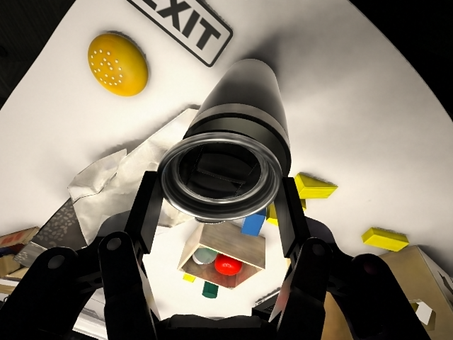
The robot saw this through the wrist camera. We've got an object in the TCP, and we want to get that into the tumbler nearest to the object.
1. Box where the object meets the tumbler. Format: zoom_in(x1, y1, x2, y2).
zoom_in(140, 40, 340, 240)
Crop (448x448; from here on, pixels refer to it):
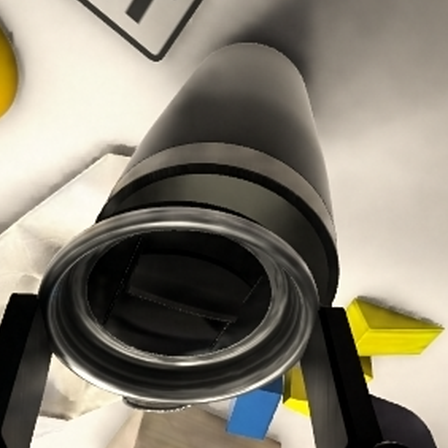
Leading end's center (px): [179, 296]
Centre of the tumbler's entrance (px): [209, 279]
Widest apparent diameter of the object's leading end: 240 px
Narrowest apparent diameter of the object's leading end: 169 px
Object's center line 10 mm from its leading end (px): [178, 324]
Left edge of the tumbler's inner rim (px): [97, 252]
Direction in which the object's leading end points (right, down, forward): [0.00, -0.71, 0.71]
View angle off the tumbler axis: 40°
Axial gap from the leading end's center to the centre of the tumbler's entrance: 9.3 mm
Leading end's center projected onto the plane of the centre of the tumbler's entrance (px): [185, 275]

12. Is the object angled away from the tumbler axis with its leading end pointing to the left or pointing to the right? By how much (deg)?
Left, 9°

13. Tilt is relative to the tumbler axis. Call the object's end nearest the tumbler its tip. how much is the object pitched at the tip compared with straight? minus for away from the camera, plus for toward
+3°

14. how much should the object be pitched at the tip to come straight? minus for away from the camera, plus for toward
-3°
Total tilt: 10°
